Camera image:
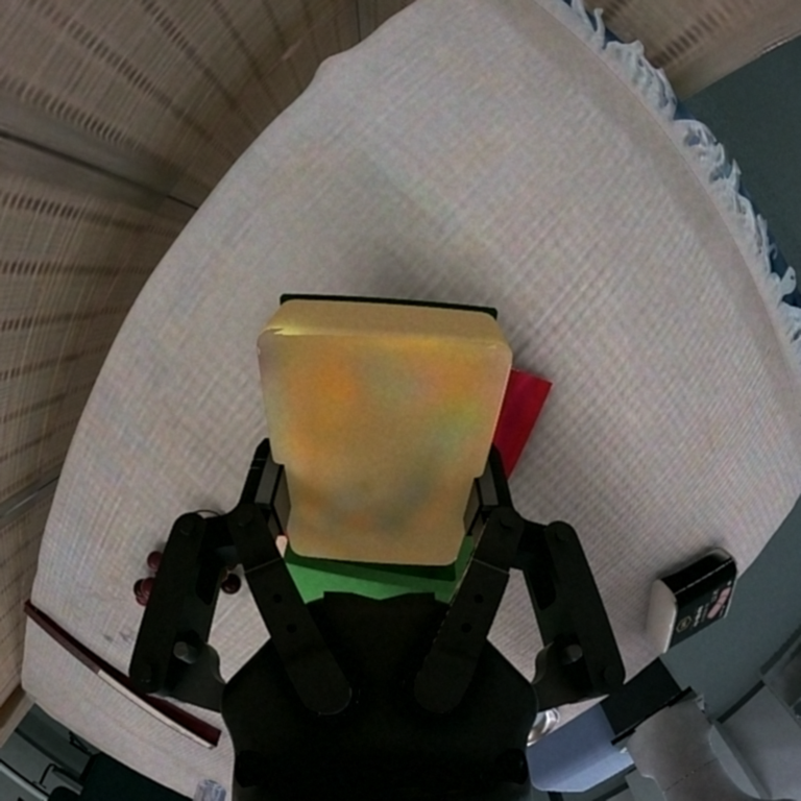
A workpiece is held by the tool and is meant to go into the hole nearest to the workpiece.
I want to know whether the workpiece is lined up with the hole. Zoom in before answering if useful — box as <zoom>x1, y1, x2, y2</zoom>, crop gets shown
<zoom>130, 250, 580, 700</zoom>
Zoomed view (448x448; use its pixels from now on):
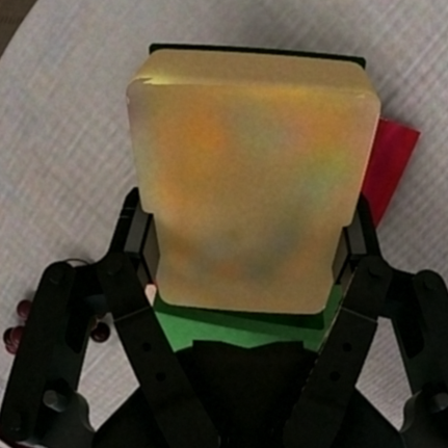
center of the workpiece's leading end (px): [243, 285]
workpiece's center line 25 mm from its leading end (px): [245, 251]

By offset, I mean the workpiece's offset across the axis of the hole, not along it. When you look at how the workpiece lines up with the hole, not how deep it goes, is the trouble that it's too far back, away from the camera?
No
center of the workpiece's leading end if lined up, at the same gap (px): [268, 272]
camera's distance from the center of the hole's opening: 21.2 cm

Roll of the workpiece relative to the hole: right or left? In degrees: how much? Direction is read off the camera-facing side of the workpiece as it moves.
1° left
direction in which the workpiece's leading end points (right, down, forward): [-0.07, 0.83, 0.56]
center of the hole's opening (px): [256, 294]

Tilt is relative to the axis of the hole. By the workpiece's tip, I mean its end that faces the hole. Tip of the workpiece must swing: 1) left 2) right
1

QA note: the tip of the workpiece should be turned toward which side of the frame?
Left
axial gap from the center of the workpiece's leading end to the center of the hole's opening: 19.6 mm
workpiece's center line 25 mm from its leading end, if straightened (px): [259, 253]
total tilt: 14°
